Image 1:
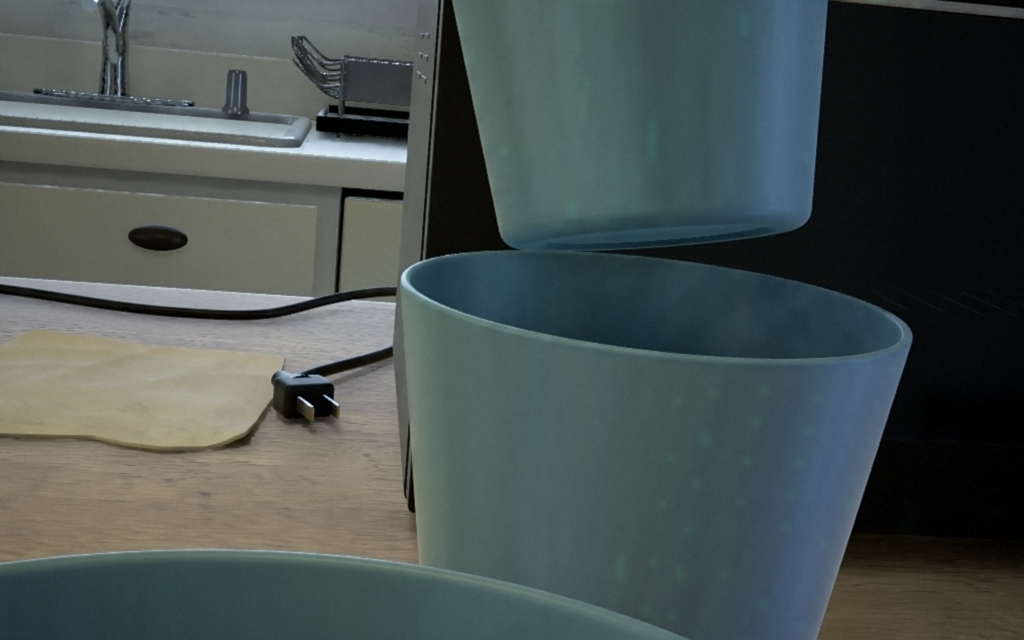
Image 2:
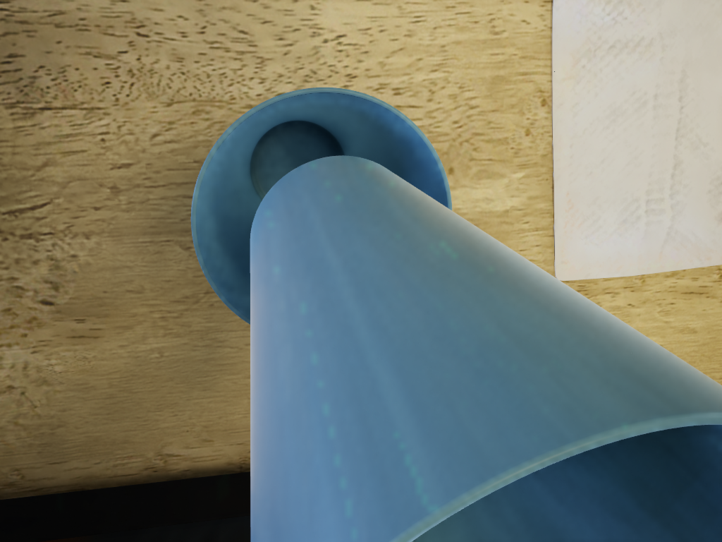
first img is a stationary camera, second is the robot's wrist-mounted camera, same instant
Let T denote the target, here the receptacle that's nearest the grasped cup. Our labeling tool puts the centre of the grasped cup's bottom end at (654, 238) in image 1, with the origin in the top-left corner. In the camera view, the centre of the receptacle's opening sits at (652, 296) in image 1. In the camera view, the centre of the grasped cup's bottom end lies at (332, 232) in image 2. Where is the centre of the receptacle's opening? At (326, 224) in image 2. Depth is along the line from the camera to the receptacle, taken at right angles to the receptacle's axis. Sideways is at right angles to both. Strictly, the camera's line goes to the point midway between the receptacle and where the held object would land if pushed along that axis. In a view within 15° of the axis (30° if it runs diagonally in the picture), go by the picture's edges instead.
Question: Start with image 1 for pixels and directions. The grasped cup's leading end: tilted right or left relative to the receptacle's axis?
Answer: Right
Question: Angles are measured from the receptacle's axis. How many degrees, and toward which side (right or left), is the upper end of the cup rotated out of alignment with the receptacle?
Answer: 10° to the left
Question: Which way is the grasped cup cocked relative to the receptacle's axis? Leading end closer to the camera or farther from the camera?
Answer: Closer
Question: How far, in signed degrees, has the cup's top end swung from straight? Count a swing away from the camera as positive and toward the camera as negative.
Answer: +12°
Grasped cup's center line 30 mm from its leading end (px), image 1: (643, 65)
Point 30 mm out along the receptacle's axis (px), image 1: (672, 123)
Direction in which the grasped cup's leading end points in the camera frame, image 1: [0.06, 1.00, -0.01]
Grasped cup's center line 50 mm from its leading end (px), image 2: (383, 325)
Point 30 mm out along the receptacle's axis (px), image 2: (339, 249)
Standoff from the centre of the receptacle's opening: 10.1 mm
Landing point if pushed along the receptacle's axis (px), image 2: (329, 224)
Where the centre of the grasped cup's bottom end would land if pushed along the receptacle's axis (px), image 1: (647, 295)
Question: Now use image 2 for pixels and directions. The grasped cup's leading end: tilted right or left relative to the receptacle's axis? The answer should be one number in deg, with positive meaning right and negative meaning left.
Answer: -1
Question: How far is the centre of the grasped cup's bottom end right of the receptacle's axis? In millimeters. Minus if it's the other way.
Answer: 0.7
